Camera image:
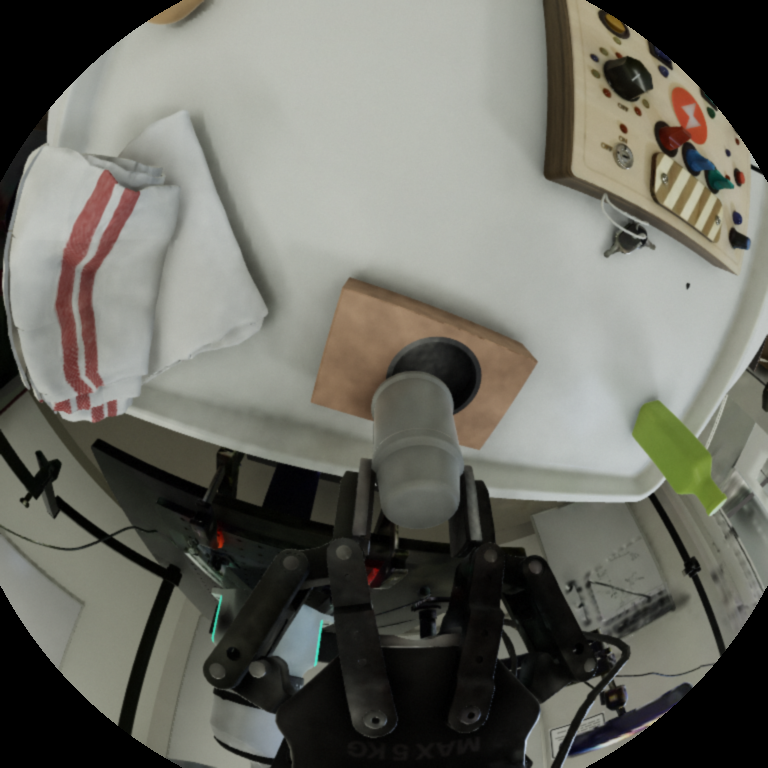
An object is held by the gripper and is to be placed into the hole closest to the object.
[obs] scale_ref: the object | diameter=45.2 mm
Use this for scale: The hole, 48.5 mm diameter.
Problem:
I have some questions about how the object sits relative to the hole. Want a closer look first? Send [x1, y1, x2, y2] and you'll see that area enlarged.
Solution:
[270, 230, 600, 560]
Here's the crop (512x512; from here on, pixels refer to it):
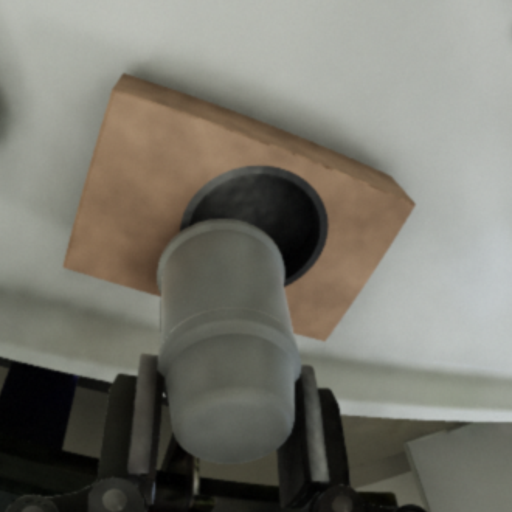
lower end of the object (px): (220, 274)
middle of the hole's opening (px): (255, 235)
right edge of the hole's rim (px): (320, 224)
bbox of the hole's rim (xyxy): [188, 174, 320, 287]
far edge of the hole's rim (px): (262, 287)
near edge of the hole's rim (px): (246, 174)
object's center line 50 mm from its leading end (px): (229, 373)
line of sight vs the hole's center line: 32°
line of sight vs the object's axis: 32°
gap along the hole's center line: 8.9 mm
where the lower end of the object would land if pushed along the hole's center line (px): (219, 260)
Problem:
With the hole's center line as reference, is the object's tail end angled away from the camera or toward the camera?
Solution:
toward
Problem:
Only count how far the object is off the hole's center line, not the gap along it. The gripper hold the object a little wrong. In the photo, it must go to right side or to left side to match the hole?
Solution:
Right side
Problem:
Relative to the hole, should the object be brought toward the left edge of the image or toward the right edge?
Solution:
It should be brought toward the right edge.
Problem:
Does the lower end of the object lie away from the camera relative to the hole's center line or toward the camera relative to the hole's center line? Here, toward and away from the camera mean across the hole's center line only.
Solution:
away
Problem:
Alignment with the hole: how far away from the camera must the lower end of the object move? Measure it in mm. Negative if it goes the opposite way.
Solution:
-8.5
